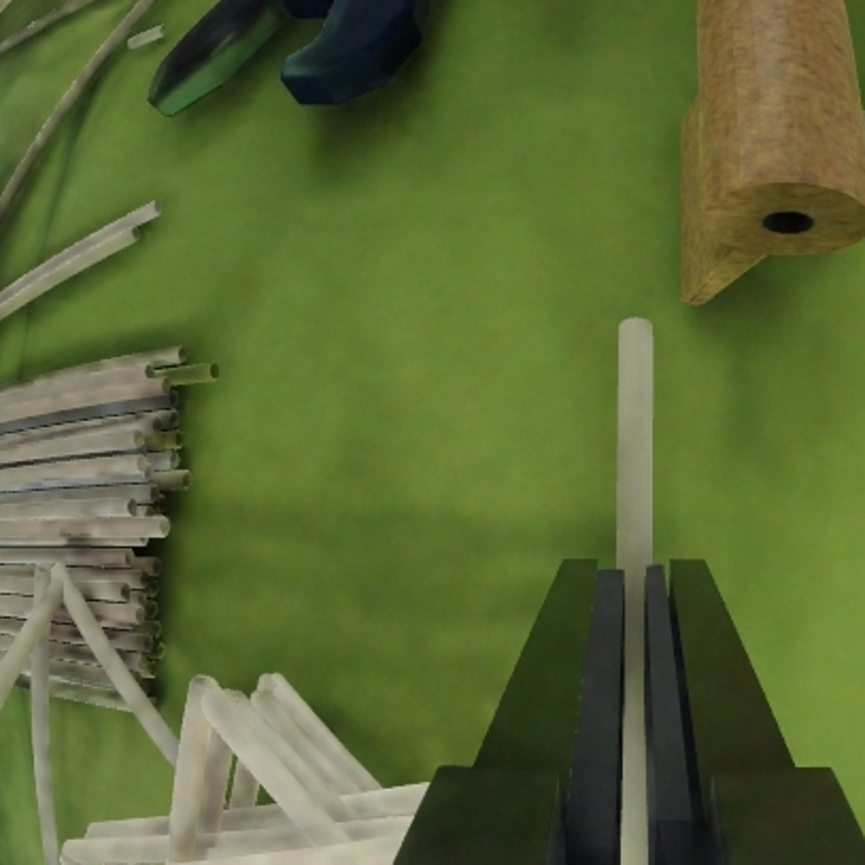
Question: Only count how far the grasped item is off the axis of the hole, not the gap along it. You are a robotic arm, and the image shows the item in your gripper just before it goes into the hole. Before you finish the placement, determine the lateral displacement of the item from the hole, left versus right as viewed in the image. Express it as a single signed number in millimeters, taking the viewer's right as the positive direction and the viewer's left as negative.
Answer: -20 mm
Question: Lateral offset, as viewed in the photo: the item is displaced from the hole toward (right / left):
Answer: Left
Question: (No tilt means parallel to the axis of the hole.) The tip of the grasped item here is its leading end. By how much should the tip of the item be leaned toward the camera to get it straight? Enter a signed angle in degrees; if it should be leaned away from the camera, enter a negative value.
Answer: 5.5°
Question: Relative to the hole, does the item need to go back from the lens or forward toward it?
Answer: Back from the lens, 4 mm.
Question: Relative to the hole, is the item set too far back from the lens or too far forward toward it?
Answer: Too far forward toward the lens, 4 mm.
